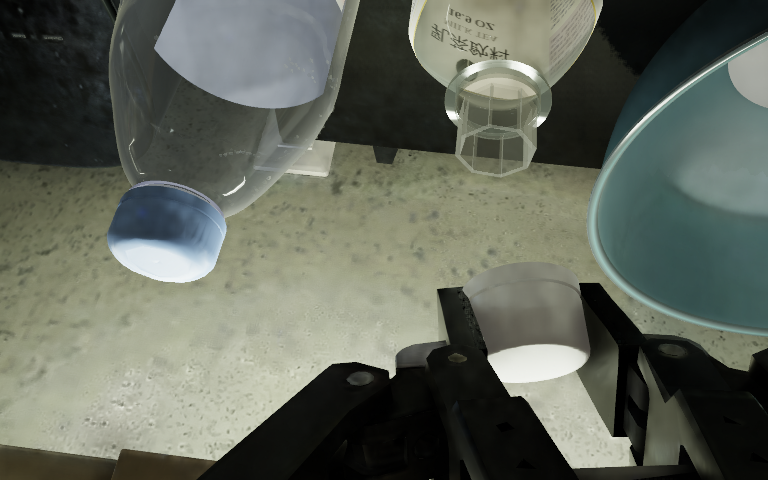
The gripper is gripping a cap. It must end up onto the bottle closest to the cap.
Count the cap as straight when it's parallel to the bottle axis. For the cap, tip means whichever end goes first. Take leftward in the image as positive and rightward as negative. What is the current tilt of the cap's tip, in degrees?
9°
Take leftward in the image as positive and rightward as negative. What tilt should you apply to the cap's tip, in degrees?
-9°
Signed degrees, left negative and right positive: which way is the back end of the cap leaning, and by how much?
+9°
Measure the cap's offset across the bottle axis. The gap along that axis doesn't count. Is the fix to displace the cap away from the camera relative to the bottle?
Yes
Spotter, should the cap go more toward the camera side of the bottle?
No
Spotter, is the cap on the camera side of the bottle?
Yes
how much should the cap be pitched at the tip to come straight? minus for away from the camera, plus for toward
-2°
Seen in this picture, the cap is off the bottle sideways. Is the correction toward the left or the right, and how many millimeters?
Toward the left, 7.7 mm
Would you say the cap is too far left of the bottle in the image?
No
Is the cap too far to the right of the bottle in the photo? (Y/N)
Y
